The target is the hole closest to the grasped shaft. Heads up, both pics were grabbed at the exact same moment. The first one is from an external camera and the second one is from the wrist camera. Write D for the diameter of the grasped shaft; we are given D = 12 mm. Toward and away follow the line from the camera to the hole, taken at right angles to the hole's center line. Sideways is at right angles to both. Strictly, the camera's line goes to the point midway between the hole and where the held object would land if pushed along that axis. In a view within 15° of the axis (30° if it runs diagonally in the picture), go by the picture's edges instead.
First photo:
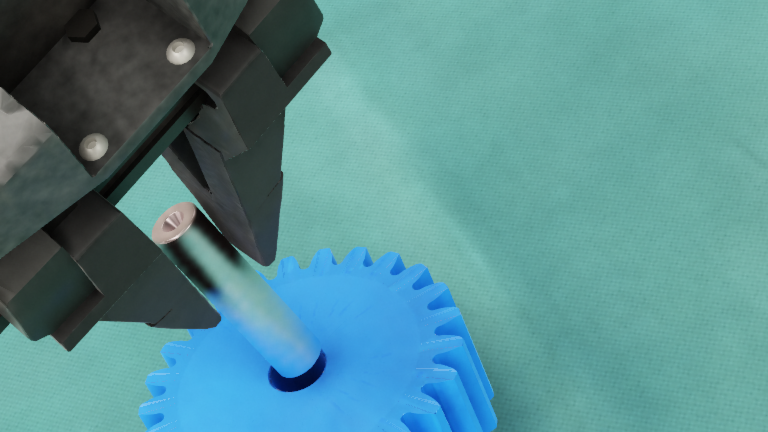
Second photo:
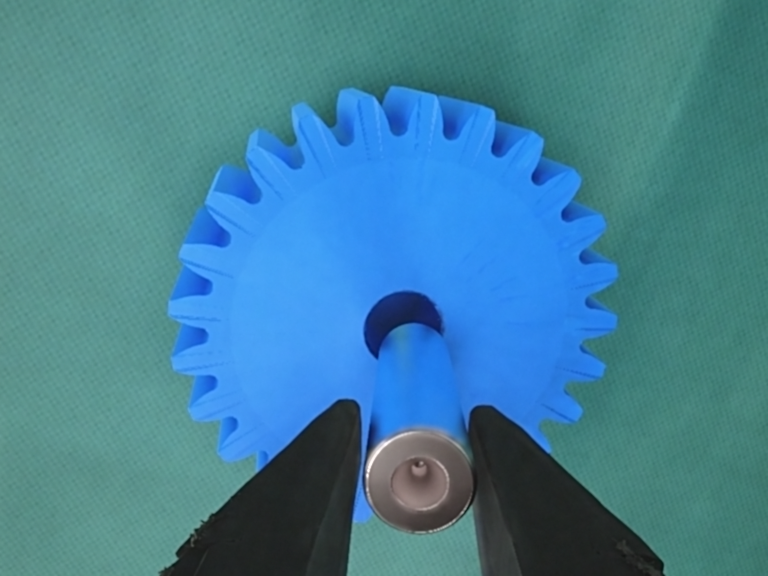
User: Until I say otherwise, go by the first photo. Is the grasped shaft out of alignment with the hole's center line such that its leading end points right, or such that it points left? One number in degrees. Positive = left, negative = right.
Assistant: -13
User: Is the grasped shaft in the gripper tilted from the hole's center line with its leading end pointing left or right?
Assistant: right
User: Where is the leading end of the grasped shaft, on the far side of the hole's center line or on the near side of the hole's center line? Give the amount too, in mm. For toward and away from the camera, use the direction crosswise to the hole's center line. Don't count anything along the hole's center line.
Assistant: near side, 3 mm
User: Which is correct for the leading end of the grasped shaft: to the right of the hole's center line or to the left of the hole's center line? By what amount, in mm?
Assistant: right, 2 mm
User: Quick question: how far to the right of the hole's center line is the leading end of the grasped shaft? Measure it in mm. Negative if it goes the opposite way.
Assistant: 2
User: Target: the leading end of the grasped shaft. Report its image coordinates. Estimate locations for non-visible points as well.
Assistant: (300, 357)
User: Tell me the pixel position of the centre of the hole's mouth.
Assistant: (297, 368)
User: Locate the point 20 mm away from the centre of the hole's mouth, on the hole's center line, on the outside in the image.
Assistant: (267, 310)
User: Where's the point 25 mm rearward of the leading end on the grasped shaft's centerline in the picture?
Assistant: (238, 292)
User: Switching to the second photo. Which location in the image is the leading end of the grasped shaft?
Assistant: (413, 356)
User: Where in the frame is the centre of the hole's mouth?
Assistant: (404, 329)
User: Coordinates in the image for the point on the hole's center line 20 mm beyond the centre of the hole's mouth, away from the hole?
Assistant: (428, 377)
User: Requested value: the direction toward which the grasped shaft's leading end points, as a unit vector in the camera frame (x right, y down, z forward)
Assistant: [0.03, -0.17, 0.99]
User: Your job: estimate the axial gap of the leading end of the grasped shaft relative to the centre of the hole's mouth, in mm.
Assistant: 5 mm
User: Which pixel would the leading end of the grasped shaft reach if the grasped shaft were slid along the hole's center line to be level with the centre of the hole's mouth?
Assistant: (408, 345)
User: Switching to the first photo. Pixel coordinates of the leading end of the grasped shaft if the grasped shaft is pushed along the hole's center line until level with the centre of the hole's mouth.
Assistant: (307, 371)
